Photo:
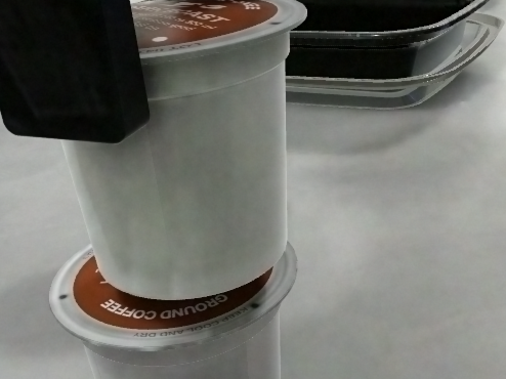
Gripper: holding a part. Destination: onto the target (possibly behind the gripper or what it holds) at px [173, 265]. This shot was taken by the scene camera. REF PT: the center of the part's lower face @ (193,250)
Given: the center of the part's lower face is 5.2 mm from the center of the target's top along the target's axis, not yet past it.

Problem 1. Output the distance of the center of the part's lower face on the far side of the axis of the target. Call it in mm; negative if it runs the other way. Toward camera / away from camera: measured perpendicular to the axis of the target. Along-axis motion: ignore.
-4.3

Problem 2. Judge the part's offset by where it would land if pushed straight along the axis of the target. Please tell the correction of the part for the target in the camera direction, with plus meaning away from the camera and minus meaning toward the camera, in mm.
+4.3 mm

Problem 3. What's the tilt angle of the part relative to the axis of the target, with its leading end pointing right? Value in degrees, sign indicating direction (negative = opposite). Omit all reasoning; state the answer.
0.1

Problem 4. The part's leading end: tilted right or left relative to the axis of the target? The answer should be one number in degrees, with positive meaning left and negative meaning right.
-0.1

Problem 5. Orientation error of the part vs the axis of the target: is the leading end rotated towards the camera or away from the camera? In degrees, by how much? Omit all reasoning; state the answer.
0.6 degrees towards
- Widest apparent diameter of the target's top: 217 px
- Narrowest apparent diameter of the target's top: 109 px
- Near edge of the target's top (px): (180,327)
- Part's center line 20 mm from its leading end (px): (179,155)
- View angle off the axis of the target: 60.2 degrees
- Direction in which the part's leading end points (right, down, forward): [0.10, 0.91, 0.40]
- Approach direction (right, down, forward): [0.10, 0.91, 0.41]
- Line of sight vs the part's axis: 61.8 degrees
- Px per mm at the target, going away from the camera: 2.5
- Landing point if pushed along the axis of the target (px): (196,272)
